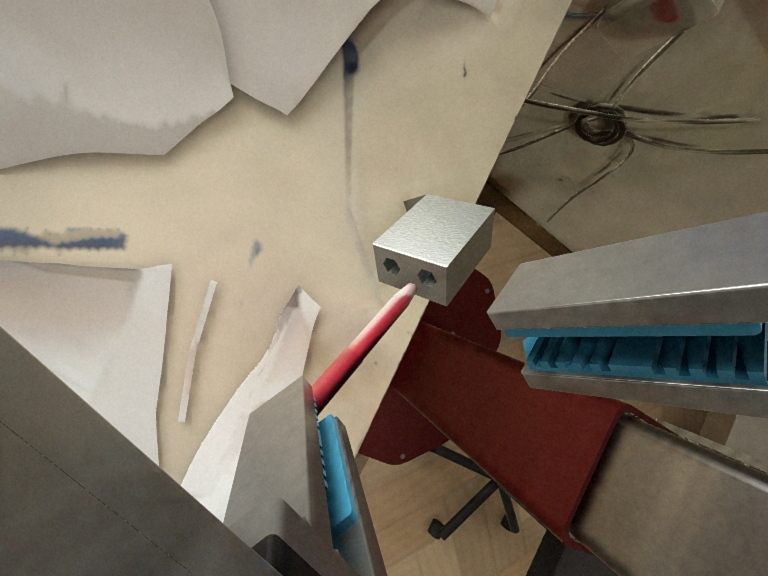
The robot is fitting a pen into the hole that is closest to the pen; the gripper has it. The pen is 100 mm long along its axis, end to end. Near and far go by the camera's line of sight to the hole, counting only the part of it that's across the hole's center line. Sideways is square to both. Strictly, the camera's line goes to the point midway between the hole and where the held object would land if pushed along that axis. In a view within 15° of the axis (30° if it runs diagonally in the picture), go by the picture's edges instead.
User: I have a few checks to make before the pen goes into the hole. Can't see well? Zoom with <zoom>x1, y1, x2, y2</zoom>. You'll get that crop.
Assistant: <zoom>370, 240, 470, 340</zoom>
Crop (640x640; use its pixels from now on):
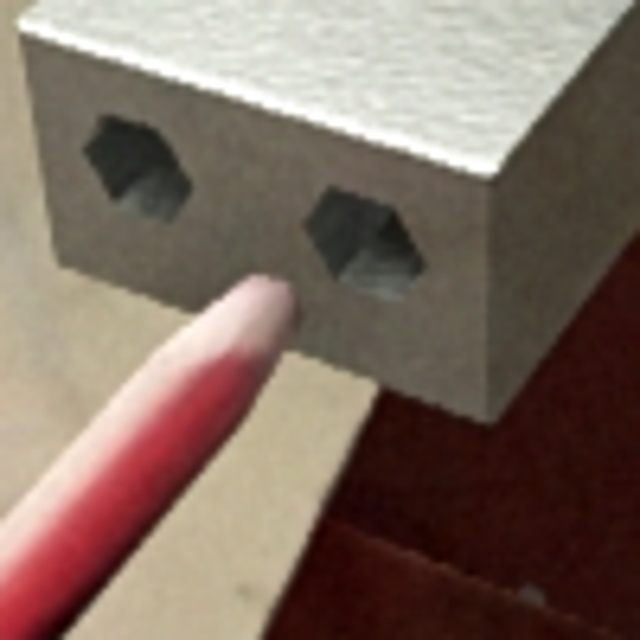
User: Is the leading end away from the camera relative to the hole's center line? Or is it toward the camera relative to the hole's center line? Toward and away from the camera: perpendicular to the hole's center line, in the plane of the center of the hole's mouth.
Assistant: away
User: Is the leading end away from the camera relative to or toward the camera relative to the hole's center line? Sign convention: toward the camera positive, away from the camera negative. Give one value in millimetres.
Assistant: -7
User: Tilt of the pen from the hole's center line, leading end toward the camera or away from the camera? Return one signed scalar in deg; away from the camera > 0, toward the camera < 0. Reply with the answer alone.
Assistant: 0
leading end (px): [291, 283]
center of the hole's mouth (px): [363, 245]
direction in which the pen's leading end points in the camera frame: [0.56, -0.59, 0.58]
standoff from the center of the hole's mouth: 2 mm
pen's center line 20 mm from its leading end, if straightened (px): [151, 445]
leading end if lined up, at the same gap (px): [349, 261]
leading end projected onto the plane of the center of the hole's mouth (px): [305, 267]
